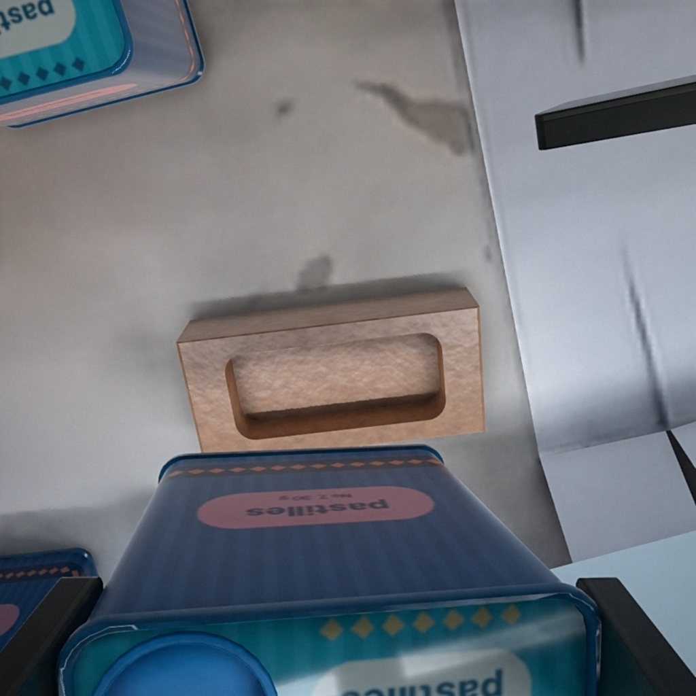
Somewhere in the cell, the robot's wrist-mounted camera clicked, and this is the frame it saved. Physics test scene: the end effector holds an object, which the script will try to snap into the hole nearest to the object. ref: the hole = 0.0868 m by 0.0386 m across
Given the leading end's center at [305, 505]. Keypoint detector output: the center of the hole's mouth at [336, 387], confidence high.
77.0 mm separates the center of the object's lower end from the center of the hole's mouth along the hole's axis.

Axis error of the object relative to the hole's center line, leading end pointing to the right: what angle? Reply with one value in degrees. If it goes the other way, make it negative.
-6

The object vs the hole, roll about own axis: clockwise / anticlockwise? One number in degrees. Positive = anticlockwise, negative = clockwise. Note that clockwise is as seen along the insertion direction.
-7

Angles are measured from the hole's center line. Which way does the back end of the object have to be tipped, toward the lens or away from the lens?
Away from the lens

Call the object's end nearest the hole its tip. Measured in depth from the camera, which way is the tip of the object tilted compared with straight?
Away from the camera

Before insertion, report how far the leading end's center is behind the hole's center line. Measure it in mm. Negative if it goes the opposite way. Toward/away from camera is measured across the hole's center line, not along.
2.7

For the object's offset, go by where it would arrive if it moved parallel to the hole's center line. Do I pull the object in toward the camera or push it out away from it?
Pull it in toward the camera, 2.7 mm.
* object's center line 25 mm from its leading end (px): [311, 538]
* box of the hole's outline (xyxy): [221, 330, 447, 442]
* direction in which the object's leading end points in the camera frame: [-0.13, -0.10, 0.99]
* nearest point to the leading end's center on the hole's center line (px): [337, 498]
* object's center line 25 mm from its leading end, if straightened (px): [301, 562]
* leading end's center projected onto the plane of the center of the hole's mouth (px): [313, 393]
